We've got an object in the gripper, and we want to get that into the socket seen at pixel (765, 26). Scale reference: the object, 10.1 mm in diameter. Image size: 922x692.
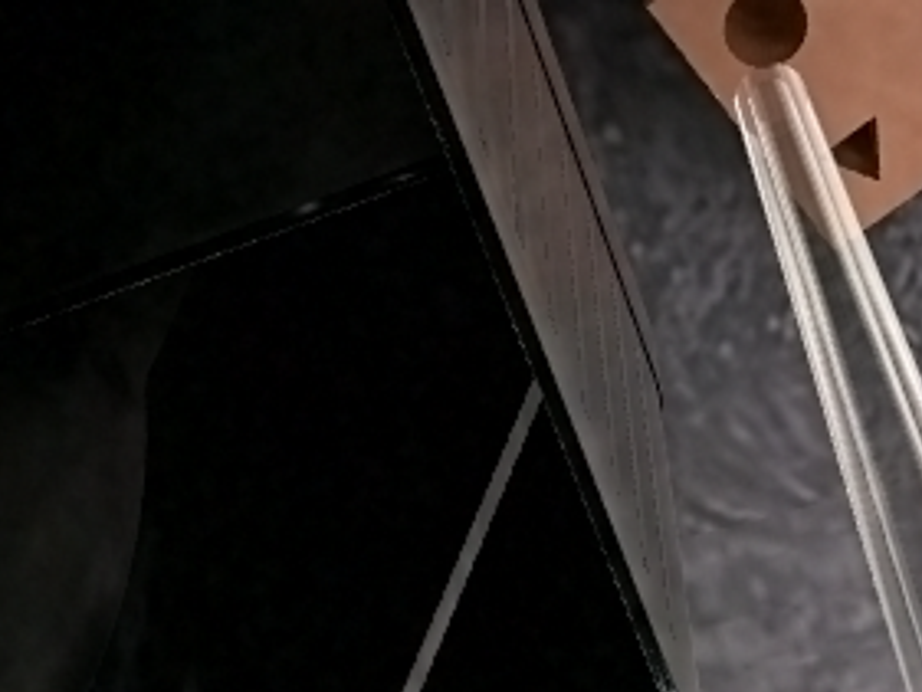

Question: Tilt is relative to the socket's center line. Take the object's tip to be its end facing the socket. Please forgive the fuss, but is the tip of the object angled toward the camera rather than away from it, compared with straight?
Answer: No

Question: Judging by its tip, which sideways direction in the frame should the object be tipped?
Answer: Right

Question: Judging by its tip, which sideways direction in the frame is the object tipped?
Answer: Left

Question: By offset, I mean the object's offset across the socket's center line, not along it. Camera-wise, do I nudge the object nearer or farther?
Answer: nearer

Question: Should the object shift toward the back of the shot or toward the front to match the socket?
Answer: Toward the front
